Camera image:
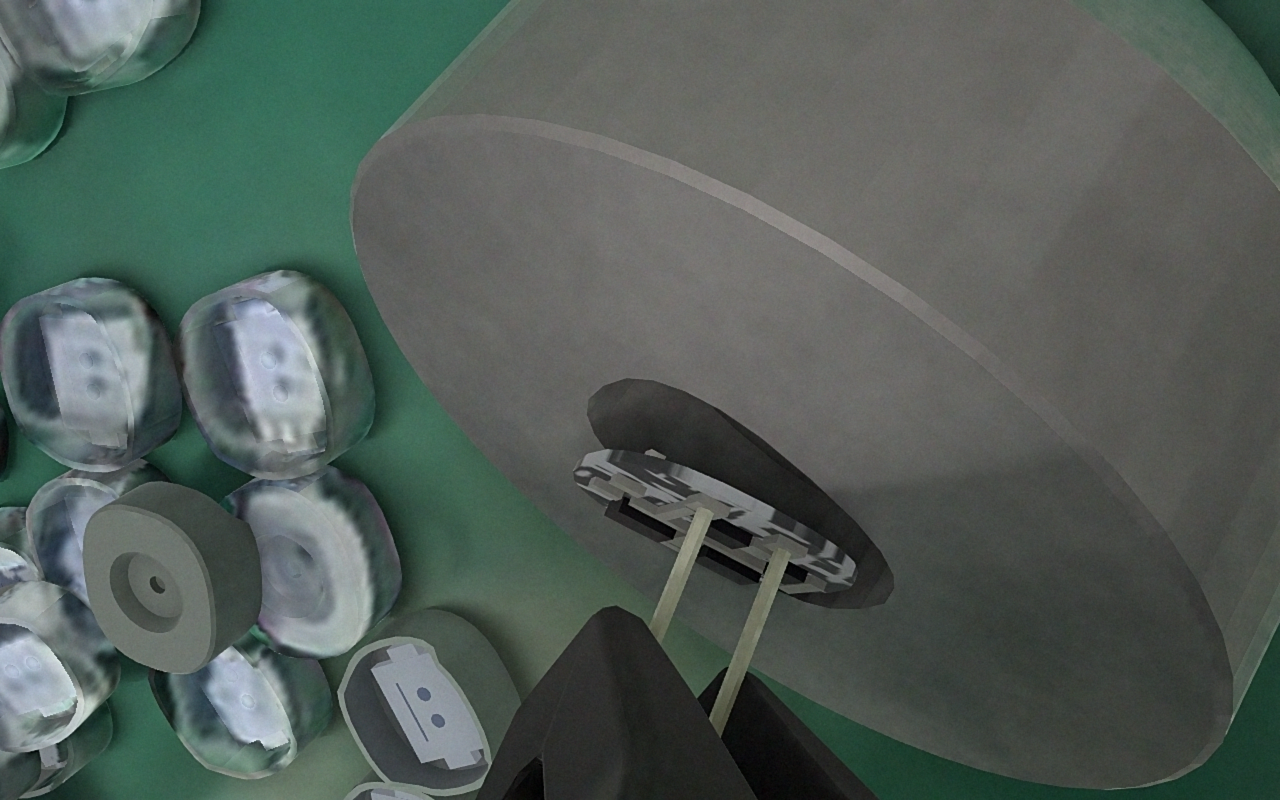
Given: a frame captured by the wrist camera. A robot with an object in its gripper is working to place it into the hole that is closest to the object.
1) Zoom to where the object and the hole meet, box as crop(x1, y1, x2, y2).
crop(430, 210, 940, 720)
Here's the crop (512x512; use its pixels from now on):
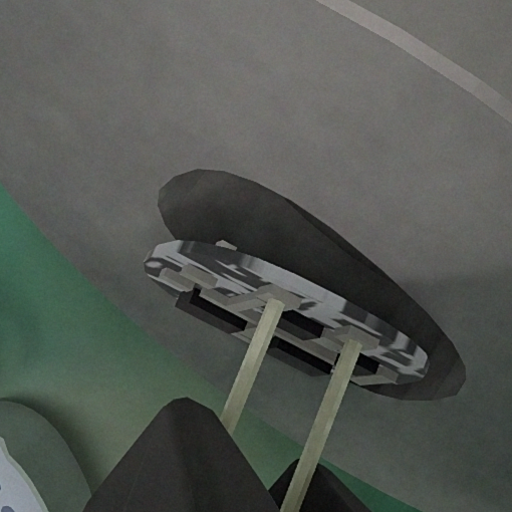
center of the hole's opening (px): [305, 291]
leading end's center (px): [291, 296]
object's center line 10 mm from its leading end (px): [249, 401]
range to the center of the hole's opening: 12.2 cm
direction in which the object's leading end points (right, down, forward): [0.38, -0.87, 0.31]
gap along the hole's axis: 2 mm
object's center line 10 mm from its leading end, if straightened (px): [228, 387]
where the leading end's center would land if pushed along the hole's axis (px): [302, 280]
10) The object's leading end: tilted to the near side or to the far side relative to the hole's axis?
near side
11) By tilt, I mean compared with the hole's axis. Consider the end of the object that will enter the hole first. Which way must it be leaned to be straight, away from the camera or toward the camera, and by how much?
Away from the camera, 5°
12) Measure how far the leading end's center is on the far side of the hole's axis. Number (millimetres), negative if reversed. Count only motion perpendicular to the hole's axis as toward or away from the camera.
-2
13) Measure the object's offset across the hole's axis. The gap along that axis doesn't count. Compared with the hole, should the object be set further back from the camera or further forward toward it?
Further back
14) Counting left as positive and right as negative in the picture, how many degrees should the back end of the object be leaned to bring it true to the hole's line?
12°
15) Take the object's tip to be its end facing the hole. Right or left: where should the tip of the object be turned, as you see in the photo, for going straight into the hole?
right
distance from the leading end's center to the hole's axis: 2 mm
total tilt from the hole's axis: 13°
